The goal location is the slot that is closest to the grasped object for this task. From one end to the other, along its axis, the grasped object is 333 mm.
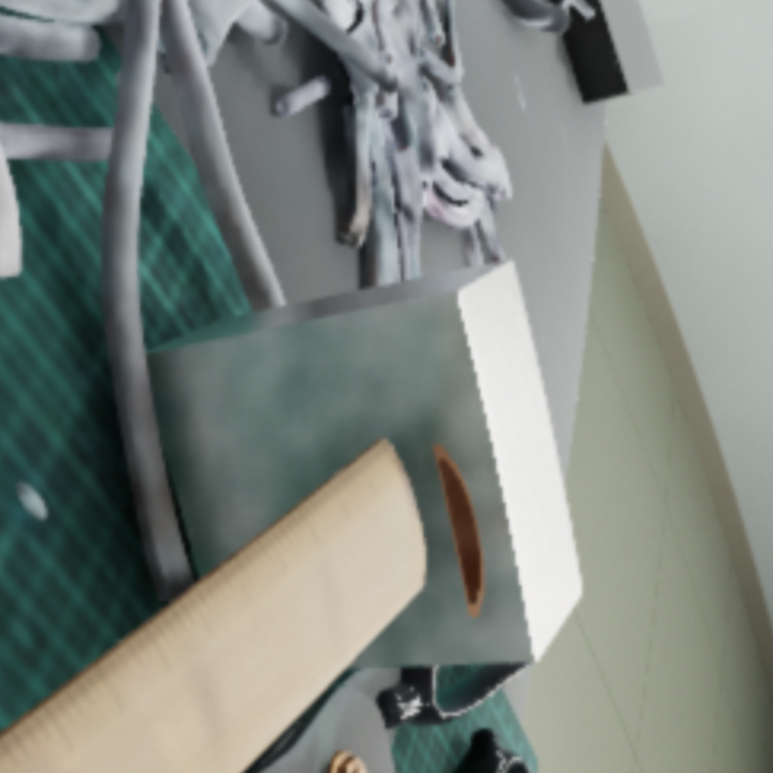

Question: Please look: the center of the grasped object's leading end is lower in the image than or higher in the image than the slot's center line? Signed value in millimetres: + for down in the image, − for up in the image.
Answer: -8.6
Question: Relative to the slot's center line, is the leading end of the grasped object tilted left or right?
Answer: right
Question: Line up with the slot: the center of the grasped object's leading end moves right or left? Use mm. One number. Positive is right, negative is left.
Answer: 5.5
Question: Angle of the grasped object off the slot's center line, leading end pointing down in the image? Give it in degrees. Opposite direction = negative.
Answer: -3
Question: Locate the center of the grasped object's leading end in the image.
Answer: x=409, y=512
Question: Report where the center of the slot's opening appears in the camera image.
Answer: x=465, y=532
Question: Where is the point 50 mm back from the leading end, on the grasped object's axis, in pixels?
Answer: x=262, y=648
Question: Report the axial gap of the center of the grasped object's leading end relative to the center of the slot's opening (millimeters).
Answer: 18.5 mm
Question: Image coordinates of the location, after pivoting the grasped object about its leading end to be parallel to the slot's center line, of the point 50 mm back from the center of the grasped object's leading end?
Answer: x=275, y=633
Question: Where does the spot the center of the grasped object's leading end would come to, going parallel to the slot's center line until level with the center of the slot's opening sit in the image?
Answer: x=446, y=478
